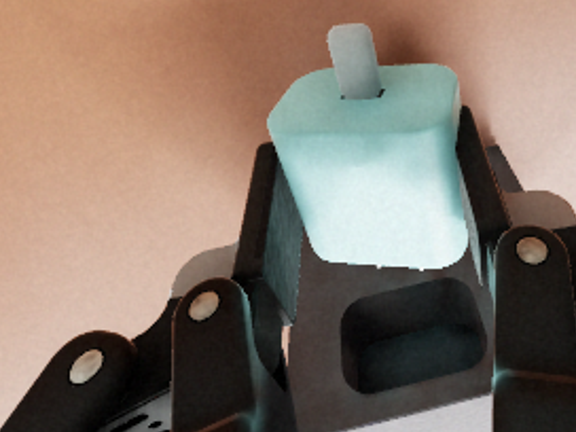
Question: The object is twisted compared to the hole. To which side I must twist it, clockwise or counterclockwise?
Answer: Counterclockwise
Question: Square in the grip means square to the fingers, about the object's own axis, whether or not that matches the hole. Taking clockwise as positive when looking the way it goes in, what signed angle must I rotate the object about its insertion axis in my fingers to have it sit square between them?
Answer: -16°
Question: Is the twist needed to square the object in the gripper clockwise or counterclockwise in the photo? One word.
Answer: counterclockwise
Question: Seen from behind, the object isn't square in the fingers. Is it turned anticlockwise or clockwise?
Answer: clockwise
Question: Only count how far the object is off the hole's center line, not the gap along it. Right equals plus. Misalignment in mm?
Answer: 2.6 mm
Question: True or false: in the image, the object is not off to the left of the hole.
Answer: True
